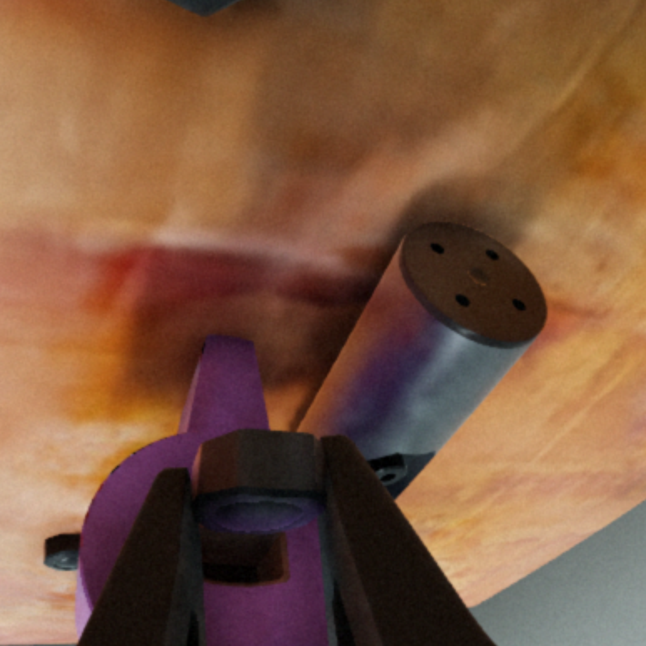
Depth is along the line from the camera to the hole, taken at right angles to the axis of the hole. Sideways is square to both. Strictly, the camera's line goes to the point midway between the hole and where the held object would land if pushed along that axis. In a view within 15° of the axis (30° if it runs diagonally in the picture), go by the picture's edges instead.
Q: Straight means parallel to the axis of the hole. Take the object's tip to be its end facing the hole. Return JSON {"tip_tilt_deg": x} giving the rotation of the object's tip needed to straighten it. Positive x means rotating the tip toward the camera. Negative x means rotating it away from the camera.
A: {"tip_tilt_deg": 14.5}
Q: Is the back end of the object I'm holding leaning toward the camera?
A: Yes.
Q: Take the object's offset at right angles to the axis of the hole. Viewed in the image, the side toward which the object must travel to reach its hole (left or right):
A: Right
